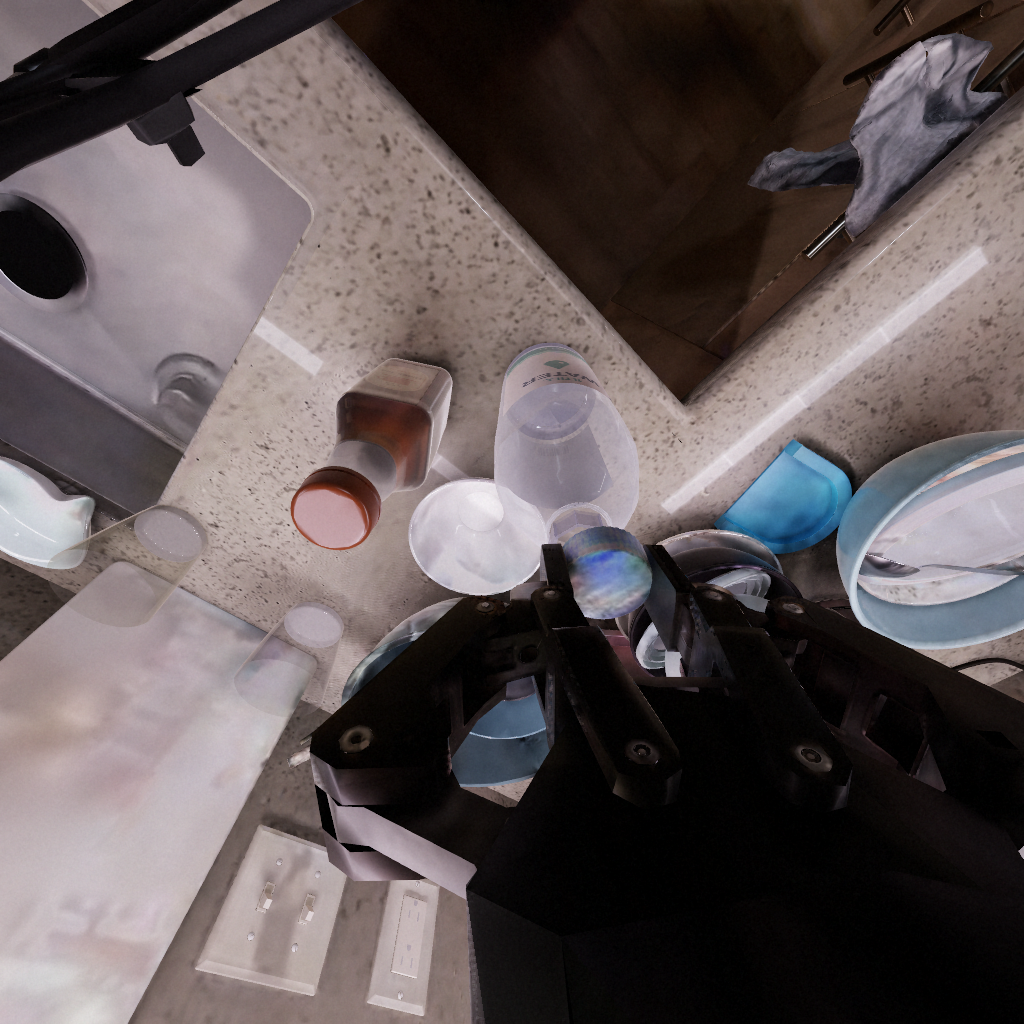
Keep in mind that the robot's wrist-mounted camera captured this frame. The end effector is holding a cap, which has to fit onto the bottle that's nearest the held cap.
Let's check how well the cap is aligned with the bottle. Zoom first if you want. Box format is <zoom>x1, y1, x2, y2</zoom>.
<zoom>510, 440, 670, 600</zoom>
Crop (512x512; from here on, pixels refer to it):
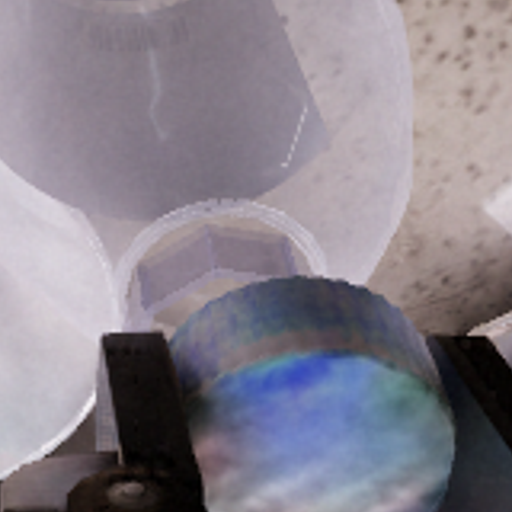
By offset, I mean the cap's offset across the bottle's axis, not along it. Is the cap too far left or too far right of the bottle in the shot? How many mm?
Right, 5.6 mm
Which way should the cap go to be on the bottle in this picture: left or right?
left
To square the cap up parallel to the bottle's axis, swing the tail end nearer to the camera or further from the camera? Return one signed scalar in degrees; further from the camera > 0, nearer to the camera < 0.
-1
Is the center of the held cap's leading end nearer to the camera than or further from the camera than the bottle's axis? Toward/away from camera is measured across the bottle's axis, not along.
Nearer
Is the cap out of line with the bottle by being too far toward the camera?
Yes
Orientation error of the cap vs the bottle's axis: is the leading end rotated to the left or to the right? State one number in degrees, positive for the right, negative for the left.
0
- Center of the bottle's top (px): (233, 357)
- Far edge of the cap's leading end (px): (313, 493)
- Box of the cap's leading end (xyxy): [149, 274, 431, 495]
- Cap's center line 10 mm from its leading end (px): (303, 445)
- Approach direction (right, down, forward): [0.01, -0.51, 0.86]
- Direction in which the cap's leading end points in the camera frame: [0.01, -0.52, 0.85]
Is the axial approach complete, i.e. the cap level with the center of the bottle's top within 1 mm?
No
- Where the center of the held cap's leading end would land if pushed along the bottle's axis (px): (271, 323)
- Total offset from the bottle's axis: 6.8 mm
